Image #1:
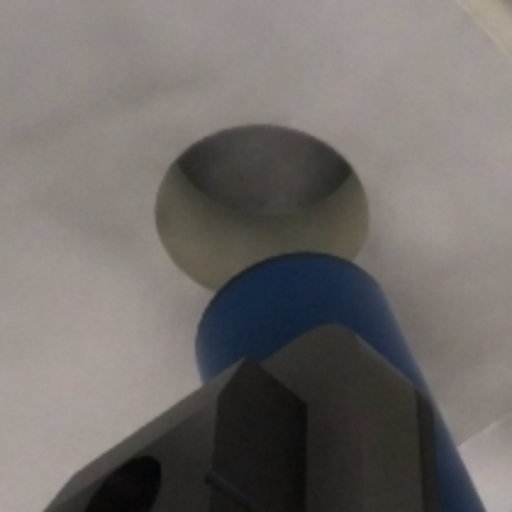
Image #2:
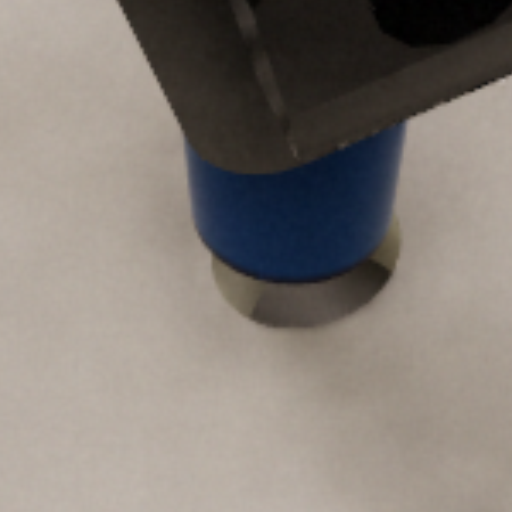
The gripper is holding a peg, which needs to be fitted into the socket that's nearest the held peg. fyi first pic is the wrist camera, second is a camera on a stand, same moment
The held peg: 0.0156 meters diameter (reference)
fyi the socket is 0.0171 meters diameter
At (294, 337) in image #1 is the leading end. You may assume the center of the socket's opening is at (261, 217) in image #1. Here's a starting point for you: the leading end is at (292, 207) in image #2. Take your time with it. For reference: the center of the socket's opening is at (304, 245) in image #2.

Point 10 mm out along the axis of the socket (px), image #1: (257, 290)
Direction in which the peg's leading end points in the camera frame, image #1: [-0.22, -0.46, 0.86]
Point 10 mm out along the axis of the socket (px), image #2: (281, 173)
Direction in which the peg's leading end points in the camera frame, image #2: [-0.06, 0.59, 0.80]
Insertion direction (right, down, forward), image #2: [0.16, 0.56, 0.81]
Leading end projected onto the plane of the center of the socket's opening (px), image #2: (318, 285)
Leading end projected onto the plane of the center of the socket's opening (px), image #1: (296, 255)
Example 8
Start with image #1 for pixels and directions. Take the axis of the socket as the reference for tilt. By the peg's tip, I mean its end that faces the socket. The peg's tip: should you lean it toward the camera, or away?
toward
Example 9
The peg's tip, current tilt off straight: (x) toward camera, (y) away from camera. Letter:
y
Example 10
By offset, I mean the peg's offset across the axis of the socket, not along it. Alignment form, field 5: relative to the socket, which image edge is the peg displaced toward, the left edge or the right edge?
Right edge
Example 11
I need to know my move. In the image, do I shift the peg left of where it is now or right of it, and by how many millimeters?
Left of it, 3 mm
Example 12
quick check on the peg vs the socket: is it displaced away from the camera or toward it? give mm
away from the camera, 4 mm
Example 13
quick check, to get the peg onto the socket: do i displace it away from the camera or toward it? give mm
toward the camera, 4 mm
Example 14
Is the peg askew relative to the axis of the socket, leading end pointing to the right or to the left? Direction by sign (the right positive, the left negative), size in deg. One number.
-11
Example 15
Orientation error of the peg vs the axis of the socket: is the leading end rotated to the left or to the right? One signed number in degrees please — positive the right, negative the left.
-11
